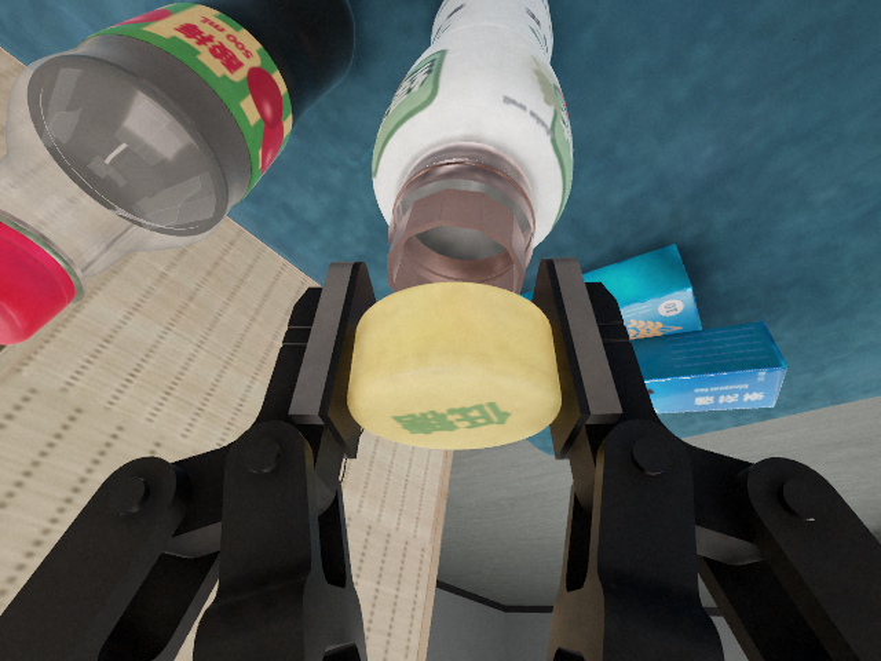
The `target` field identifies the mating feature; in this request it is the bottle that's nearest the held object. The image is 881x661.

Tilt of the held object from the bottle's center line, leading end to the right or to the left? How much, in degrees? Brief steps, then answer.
Leading end at (453, 343)
10 mm back along its center line: (453, 386)
If it were straight, that would be at (447, 382)
The difference has a component of 6.4 px to the right
At about 5.09 px/mm, that's 6.4 / 5.09 = 1.3 mm
Its back end leans asin(1.3 / 10) = 7° that way, so its leading end points to the left
Answer: 7° left
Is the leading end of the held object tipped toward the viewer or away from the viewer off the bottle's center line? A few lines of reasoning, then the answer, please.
If it were straight, the held object would be seen about 51° from end-on
It's seen about 58° from end-on
Its back end leans 58 - 51 = 7° away from the viewer, so its leading end points toward the viewer
Answer: Toward
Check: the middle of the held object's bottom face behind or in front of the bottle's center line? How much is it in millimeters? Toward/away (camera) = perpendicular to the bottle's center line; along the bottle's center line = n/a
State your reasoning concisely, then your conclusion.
Leading end at (453, 343), bottle at (454, 279)
Gap along the axis ≈ 21.9 mm
Pushed straight on, it lands at (462, 274)
Its miss has a component of 6.3 px toward the viewer
Scale that way ≈ 3.05 px/mm
Offset = 6.3 / 3.05 = 2.1 mm
Answer: 2.1 mm in front
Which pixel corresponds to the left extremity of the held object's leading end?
(356, 338)
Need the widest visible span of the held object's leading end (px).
195
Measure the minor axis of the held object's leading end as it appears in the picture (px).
104
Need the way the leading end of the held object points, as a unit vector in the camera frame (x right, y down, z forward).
[0.01, -0.83, 0.55]
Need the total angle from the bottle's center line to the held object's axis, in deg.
10
